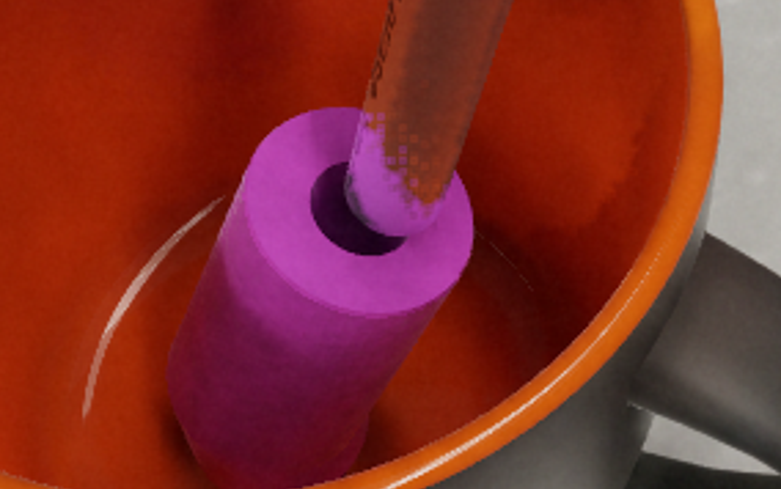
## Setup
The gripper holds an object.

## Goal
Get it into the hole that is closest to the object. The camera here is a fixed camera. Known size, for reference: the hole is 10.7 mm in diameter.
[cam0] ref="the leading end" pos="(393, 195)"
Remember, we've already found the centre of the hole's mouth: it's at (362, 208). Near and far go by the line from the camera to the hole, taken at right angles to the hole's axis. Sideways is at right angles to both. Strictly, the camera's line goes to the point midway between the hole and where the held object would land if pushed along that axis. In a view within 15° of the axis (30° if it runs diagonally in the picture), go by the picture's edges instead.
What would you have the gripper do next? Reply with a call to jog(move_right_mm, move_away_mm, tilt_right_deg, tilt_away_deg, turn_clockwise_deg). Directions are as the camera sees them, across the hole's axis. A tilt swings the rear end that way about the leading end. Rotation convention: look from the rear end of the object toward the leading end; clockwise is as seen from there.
jog(-2.0, -1.5, 6, 6, 0)
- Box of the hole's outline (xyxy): [309, 161, 414, 256]
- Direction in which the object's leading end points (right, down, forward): [-0.25, 0.33, 0.91]
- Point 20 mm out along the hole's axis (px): (420, 101)
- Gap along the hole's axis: 2.5 mm
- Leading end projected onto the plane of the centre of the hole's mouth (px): (386, 207)
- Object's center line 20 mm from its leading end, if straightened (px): (455, 86)
